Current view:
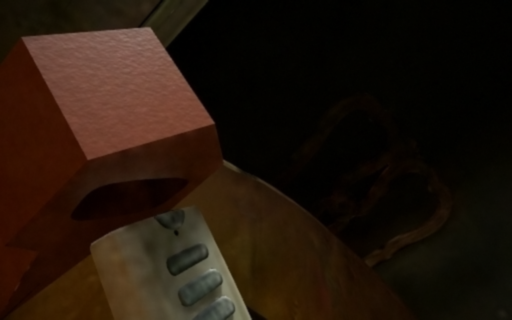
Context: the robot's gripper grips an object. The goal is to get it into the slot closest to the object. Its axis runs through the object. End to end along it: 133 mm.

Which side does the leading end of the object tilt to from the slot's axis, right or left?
Right
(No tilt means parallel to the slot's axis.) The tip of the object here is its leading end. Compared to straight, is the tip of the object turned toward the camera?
Yes
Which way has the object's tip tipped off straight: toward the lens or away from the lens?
Toward the lens, by 11°.
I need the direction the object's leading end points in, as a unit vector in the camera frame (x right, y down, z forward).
[-0.42, -0.90, 0.12]
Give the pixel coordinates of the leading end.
(147, 221)
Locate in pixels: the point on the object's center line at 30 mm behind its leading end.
(179, 299)
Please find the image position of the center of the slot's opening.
(135, 198)
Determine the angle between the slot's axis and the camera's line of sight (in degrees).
70°
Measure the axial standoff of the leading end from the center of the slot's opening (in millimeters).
9.8 mm
